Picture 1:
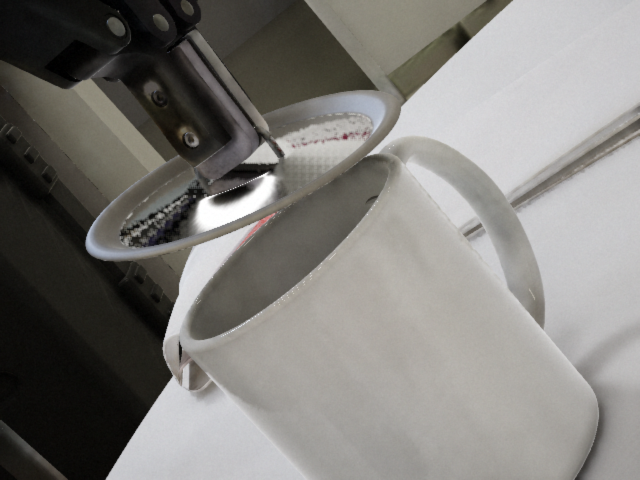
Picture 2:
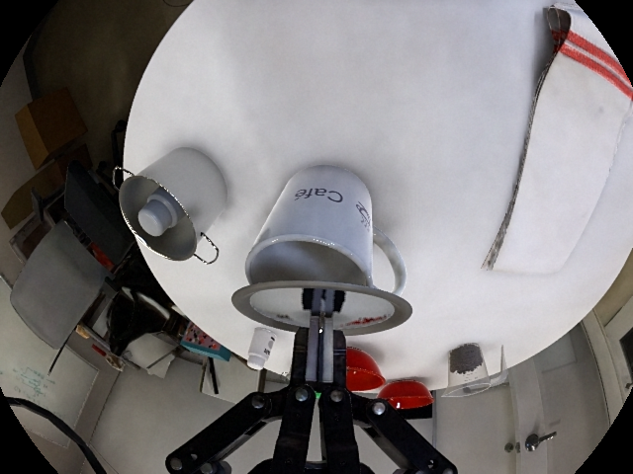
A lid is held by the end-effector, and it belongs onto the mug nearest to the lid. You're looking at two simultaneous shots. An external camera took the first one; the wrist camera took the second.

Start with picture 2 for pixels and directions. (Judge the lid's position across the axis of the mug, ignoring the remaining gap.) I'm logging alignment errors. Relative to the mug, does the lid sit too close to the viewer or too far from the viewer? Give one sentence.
It sits too close to the viewer.

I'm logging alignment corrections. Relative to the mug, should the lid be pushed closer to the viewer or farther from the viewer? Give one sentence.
It should be pushed farther from the viewer.

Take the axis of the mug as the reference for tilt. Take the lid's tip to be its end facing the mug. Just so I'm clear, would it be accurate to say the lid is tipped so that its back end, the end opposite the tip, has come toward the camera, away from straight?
No

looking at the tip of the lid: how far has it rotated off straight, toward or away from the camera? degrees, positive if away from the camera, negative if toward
-15°

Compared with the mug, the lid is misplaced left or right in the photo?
Right

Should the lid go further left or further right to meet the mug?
left

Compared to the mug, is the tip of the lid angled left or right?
Left.

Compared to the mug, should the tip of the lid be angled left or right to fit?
Right.
